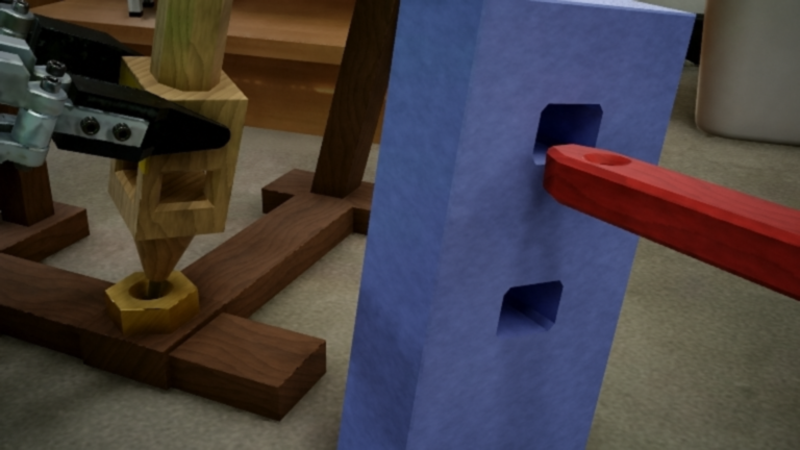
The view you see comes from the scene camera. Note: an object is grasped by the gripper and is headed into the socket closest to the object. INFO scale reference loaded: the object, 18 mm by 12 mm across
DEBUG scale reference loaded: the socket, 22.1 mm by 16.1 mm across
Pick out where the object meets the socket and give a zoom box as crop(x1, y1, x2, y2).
crop(450, 60, 750, 360)
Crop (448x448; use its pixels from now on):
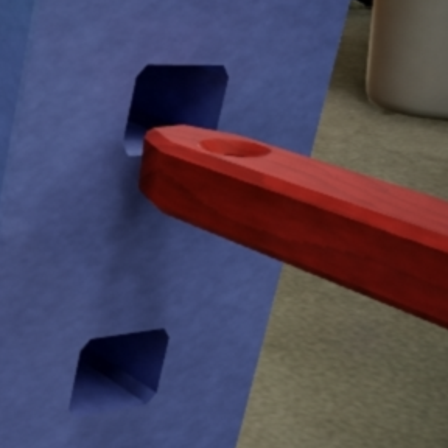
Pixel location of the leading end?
[158, 158]
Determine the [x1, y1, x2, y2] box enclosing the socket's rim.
[120, 64, 231, 156]
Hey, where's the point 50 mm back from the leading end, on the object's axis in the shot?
[397, 244]
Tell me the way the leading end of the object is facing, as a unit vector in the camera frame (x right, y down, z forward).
[-0.53, -0.30, 0.79]
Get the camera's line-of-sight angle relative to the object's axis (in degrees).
45.1°
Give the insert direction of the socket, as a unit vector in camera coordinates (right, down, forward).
[-0.54, -0.36, 0.76]
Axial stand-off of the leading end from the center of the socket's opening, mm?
3 mm
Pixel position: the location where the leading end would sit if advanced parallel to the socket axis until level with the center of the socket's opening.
[145, 152]
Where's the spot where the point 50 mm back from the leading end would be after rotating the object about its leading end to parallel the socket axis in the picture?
[396, 266]
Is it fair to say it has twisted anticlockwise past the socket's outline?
Yes
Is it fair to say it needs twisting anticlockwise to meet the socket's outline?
No
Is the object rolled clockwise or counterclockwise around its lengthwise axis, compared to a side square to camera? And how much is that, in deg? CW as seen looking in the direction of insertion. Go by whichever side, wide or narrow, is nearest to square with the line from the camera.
Counterclockwise, 19.4°
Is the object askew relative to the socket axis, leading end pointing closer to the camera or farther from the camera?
Farther
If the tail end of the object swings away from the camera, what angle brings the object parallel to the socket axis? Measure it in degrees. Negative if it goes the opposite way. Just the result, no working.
2.2
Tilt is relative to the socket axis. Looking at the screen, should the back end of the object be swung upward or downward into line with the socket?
downward
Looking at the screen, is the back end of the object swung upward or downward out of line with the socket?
upward
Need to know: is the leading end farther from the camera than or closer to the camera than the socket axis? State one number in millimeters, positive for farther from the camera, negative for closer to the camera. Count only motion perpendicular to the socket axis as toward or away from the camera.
-3
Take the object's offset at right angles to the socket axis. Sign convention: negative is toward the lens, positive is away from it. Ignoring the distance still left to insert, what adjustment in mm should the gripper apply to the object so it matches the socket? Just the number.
3
